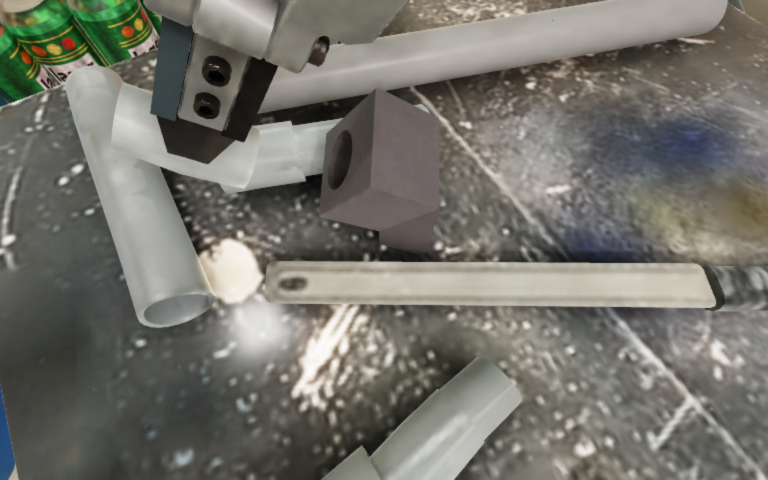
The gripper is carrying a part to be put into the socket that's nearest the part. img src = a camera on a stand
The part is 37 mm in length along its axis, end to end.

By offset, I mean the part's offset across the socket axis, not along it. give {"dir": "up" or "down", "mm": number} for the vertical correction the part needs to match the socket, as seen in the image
{"dir": "up", "mm": 9.1}

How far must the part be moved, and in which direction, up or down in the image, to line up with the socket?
9.1 mm up

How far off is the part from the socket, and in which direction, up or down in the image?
9.1 mm down
